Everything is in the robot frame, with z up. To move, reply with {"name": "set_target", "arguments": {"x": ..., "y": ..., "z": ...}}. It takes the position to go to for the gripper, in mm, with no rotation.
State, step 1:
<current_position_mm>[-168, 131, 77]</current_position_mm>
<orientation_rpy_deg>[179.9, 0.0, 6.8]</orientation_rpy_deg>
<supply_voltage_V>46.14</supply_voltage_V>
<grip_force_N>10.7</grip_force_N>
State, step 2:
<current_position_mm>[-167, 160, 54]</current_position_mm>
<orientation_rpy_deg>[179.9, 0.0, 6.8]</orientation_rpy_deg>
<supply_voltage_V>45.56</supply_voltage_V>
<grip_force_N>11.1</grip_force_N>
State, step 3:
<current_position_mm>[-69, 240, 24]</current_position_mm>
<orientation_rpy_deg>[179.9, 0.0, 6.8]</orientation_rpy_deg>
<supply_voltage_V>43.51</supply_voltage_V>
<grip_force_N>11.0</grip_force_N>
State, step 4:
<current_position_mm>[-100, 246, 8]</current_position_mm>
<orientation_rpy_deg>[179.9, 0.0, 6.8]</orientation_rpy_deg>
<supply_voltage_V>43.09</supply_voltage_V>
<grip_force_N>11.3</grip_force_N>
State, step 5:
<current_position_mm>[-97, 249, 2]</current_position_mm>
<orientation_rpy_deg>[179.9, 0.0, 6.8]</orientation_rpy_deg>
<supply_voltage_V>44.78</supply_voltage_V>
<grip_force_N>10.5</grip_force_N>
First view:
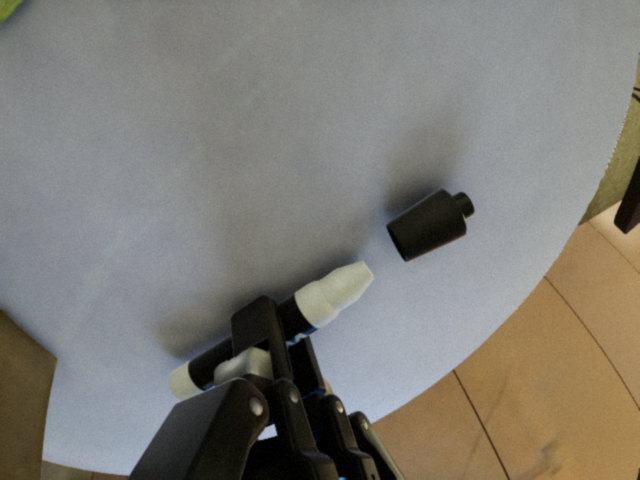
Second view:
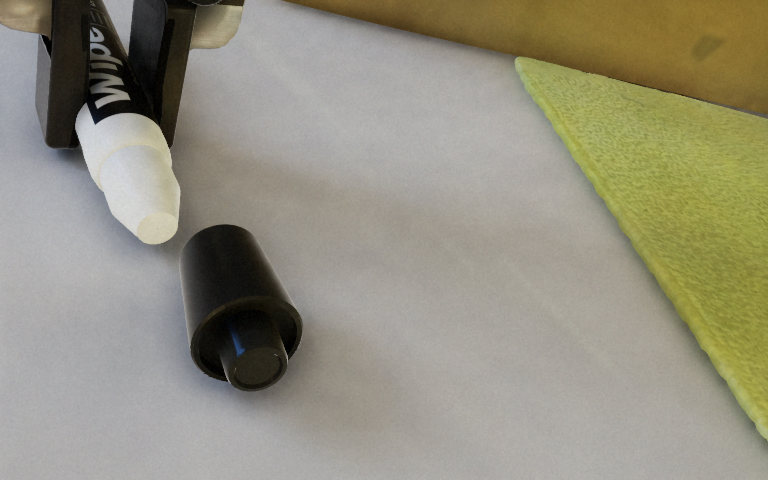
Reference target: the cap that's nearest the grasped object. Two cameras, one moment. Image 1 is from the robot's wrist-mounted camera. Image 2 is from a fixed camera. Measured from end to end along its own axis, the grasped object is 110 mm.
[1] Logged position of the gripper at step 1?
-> [-168, 131, 77]
